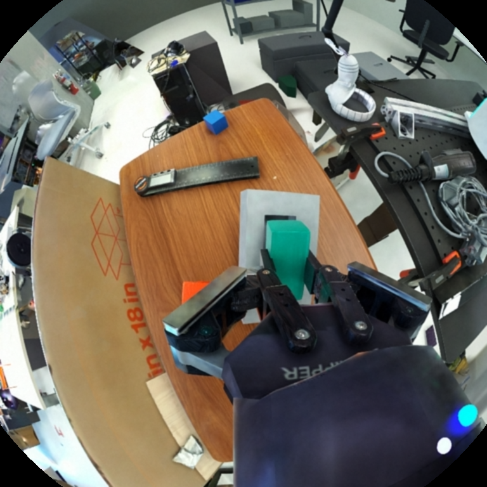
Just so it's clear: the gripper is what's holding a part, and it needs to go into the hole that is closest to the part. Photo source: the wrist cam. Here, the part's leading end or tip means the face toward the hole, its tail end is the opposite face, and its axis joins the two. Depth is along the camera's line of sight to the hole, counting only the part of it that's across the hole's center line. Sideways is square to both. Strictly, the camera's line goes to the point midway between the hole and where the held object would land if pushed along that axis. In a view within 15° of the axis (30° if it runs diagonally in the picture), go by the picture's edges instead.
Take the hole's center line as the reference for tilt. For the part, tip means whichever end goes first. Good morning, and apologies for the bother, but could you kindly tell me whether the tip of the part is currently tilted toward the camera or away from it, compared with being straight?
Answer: Away
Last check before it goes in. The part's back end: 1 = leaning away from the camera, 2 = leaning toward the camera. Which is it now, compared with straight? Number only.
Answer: 2
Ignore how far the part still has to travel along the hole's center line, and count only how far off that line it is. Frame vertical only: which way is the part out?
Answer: Toward the bottom
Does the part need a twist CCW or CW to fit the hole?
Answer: It needs a 4° twist CW.
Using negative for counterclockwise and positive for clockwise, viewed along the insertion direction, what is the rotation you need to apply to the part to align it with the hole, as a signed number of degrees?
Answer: +4°
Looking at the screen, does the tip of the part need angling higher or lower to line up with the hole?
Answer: Lower
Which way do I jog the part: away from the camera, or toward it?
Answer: away
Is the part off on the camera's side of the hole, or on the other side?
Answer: the camera's side
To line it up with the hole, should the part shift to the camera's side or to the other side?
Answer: the other side
